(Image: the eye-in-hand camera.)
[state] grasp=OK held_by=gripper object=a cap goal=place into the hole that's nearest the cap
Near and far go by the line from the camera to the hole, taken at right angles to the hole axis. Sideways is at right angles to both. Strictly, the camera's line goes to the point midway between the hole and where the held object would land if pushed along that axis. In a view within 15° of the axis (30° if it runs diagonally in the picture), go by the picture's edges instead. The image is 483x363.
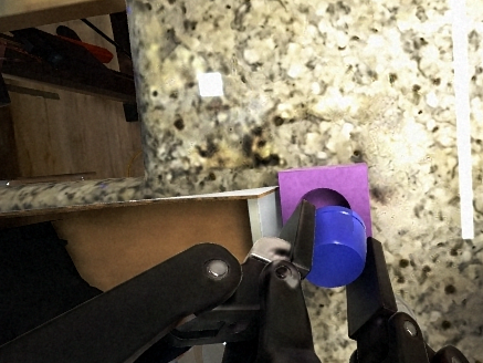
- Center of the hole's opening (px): (323, 216)
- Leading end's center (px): (332, 231)
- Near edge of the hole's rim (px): (334, 189)
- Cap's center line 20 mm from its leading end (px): (332, 263)
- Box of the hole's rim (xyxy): [294, 187, 352, 244]
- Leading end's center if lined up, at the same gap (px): (317, 227)
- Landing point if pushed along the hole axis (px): (336, 219)

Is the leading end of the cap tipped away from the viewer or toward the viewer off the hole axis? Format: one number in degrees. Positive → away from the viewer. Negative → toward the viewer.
-18

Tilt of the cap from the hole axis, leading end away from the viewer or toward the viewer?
Toward

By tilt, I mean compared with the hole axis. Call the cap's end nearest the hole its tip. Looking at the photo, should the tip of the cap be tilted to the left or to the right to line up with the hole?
To the right.

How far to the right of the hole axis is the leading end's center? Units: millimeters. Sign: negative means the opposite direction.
7.8

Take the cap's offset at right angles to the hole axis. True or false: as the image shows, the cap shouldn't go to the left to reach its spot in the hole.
False
